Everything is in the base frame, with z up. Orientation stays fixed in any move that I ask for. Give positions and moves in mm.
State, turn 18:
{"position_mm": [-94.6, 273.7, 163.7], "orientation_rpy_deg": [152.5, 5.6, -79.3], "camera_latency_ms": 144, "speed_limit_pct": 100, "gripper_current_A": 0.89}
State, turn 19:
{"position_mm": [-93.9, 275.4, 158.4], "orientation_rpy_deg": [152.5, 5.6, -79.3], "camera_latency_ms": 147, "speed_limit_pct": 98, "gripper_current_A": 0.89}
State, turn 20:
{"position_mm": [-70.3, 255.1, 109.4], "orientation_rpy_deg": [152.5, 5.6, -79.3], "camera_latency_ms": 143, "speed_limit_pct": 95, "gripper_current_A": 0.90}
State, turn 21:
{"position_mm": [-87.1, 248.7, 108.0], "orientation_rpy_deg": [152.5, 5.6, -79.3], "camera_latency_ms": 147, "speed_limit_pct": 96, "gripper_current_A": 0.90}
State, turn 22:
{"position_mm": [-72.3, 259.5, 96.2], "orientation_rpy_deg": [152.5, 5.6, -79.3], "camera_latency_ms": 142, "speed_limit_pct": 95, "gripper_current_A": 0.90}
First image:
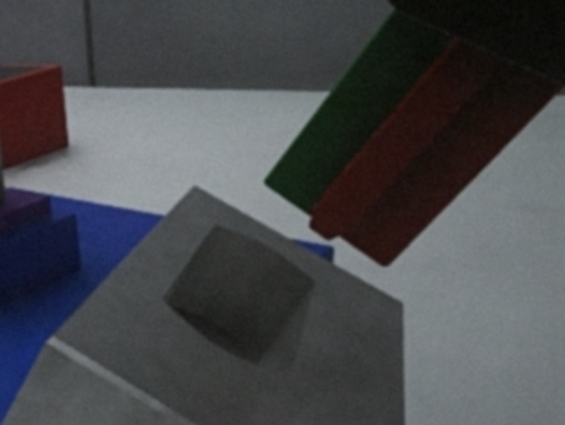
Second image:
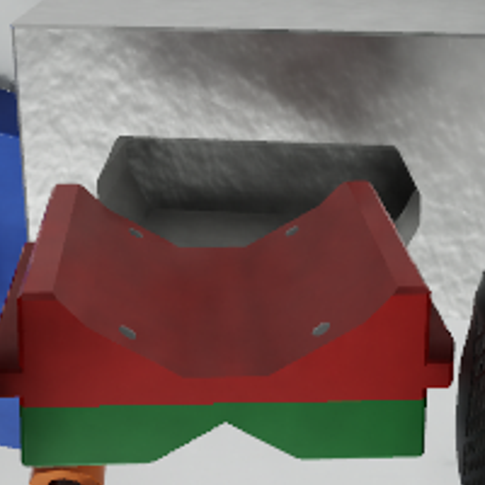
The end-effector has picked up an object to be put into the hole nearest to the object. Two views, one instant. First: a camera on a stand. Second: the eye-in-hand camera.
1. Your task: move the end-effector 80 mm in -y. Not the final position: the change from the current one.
[0.0, -80.0, 0.0]
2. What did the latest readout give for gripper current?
0.90 A
